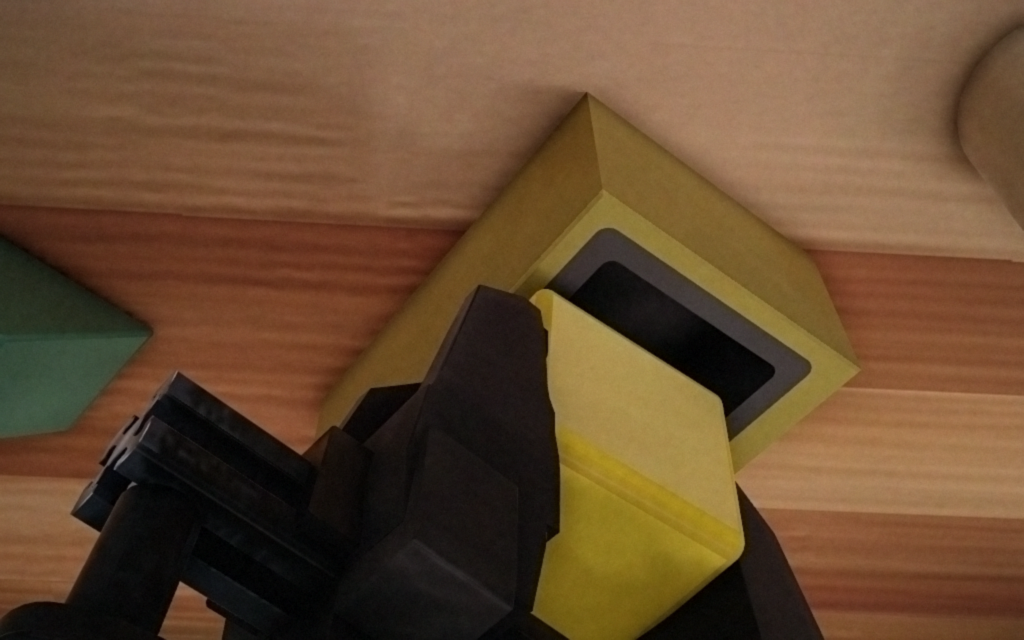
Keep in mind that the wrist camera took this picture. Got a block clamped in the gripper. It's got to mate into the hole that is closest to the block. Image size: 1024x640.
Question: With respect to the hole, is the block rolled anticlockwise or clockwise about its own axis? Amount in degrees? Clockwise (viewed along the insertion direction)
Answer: 3° anticlockwise
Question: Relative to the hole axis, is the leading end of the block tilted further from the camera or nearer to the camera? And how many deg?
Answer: 3° further
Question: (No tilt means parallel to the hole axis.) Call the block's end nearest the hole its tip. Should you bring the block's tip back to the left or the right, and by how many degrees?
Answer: The left, 4°
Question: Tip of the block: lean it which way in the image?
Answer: Left
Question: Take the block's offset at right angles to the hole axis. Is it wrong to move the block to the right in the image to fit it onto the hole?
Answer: No
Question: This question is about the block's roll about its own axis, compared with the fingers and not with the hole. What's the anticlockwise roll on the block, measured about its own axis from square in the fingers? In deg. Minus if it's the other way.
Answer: +8
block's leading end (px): [571, 406]
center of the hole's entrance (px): [624, 385]
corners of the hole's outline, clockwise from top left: [609, 256], [780, 370], [637, 494], [471, 399]
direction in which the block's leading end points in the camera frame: [0.07, -0.55, 0.83]
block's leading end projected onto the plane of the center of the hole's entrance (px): [570, 386]
